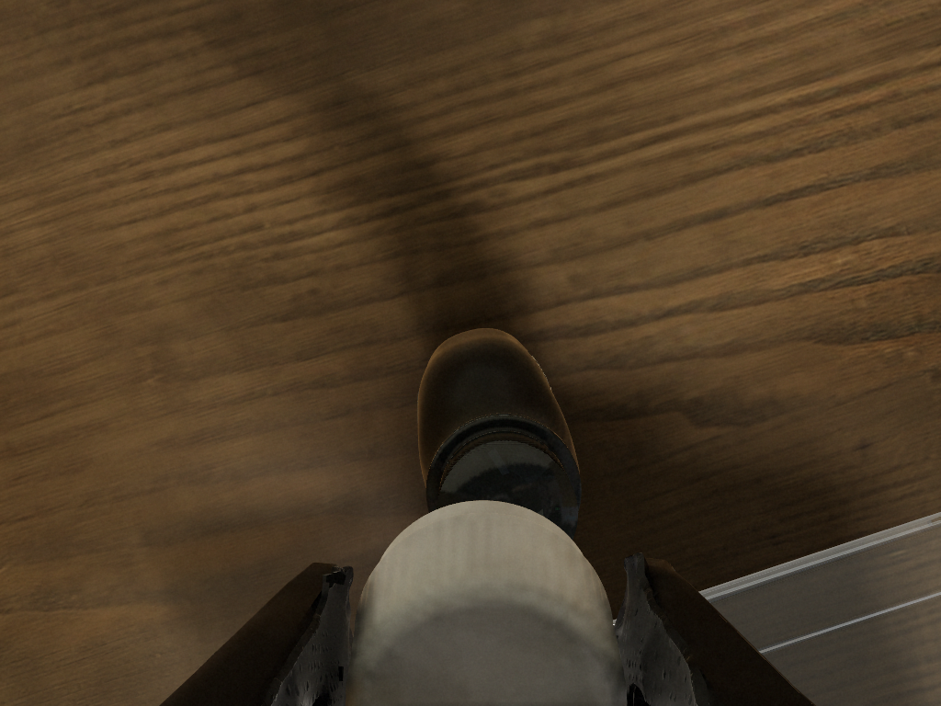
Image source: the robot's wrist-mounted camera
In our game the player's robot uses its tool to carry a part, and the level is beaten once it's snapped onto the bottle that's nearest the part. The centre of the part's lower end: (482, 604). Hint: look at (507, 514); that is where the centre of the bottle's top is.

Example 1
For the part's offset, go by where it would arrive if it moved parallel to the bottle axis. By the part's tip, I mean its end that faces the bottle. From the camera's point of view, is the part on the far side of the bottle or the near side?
The far side
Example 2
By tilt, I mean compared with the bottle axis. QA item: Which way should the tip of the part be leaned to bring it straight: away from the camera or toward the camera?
The tip should be leaned 7.8° away from the camera.
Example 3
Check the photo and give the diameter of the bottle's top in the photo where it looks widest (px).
143
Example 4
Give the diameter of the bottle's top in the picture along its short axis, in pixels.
137
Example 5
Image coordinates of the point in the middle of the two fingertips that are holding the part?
(483, 600)
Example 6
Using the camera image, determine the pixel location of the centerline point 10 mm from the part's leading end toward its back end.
(484, 650)
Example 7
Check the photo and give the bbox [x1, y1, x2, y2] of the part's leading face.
[369, 498, 595, 704]
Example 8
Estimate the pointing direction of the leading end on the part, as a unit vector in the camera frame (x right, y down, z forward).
[0.00, -0.22, 0.98]
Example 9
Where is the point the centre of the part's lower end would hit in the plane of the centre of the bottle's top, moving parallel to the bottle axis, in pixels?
(480, 526)
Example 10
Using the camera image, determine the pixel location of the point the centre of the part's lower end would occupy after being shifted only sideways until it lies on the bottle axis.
(518, 589)
